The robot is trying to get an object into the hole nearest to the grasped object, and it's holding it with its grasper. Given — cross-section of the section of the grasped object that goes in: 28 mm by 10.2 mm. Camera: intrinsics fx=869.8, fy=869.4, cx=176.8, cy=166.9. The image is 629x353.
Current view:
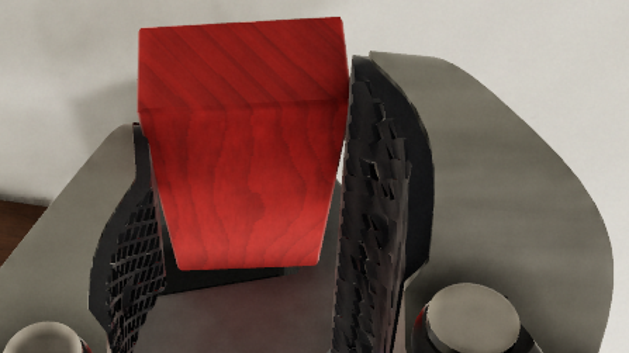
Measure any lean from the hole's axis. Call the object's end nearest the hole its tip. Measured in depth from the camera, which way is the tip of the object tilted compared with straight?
Away from the camera
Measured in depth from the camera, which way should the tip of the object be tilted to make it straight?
Toward the camera
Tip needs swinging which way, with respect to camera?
Toward the camera.
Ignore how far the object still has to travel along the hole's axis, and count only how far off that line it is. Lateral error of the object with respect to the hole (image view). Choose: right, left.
Right
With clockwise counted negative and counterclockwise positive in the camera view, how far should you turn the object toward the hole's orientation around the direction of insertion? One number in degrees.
+8°
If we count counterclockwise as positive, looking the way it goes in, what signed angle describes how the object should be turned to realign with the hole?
8°
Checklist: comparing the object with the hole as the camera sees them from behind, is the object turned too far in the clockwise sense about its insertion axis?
Yes
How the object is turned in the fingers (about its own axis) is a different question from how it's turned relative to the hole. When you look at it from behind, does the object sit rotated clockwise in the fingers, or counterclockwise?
counterclockwise
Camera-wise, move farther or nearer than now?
Farther
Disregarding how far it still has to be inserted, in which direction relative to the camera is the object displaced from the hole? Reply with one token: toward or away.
toward
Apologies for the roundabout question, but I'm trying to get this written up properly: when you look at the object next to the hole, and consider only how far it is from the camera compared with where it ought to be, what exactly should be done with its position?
Move it farther from the camera
